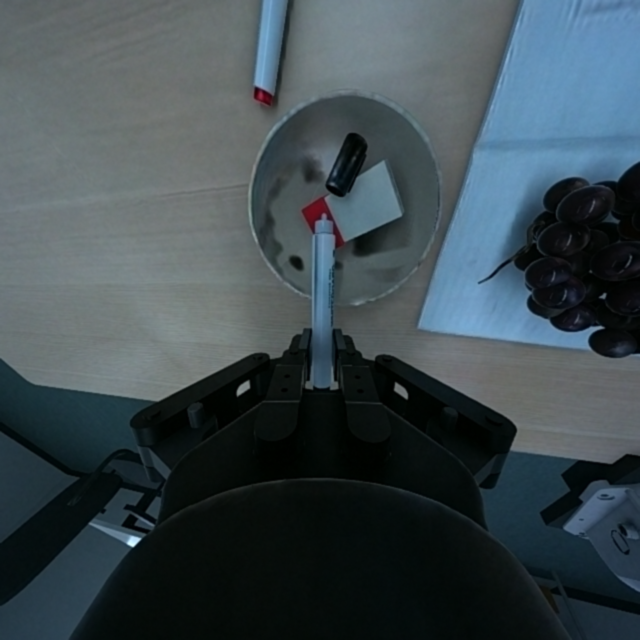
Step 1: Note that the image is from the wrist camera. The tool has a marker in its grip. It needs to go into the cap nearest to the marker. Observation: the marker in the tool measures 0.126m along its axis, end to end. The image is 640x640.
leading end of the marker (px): (324, 213)
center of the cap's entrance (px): (334, 191)
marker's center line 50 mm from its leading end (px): (323, 291)
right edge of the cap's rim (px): (343, 196)
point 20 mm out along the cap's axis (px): (321, 221)
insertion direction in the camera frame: [0.44, -0.87, -0.21]
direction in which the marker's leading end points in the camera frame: [0.01, -0.98, -0.22]

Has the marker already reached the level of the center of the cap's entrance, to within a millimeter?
no
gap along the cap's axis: 16 mm
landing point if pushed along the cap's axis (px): (335, 188)

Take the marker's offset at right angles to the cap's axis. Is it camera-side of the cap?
Yes.

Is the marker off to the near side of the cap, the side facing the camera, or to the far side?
near

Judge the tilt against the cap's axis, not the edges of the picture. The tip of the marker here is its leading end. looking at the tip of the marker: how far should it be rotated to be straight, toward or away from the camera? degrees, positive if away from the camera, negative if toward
-3.3°

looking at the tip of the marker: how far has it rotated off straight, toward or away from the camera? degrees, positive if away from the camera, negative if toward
+3.3°

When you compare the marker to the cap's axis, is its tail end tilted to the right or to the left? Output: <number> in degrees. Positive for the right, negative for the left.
25.1

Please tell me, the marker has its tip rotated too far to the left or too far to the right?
Too far to the left.
